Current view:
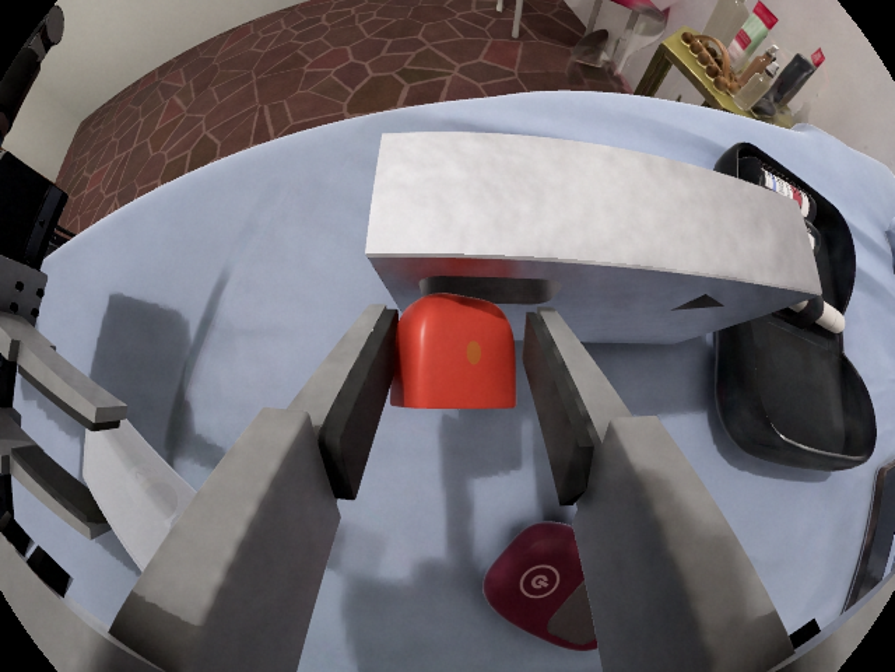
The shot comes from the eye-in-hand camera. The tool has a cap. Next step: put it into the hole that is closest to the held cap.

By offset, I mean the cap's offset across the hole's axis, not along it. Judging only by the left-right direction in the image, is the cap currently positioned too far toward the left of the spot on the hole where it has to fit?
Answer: Yes
